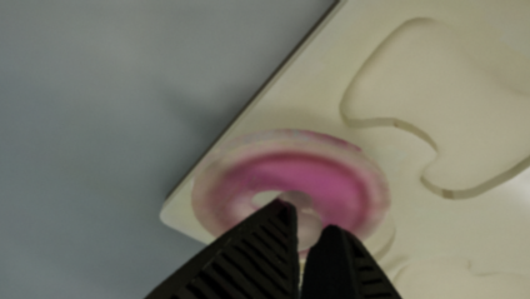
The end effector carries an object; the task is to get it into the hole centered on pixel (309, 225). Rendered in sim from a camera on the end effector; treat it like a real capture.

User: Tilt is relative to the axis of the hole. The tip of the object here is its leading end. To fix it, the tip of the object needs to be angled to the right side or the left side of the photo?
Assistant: It needs to be angled to the right side.
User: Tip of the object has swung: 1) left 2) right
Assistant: 1
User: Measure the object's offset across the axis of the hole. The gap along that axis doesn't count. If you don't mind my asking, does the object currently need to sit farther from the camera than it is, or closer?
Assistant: farther
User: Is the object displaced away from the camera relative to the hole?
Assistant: No
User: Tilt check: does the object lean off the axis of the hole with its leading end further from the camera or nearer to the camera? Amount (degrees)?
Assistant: 1.5° nearer
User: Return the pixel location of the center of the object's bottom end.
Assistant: [291, 197]
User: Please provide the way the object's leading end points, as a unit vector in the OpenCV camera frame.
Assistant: [-0.09, -0.74, 0.66]
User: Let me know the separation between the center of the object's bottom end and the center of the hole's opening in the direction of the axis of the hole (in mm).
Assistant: 8.4
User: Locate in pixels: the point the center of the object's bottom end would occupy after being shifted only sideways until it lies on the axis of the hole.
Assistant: [307, 251]
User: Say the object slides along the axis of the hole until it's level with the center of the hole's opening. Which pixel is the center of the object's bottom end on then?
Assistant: [294, 171]
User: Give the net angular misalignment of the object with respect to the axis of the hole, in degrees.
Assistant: 10.2
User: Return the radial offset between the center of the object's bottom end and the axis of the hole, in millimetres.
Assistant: 19.8
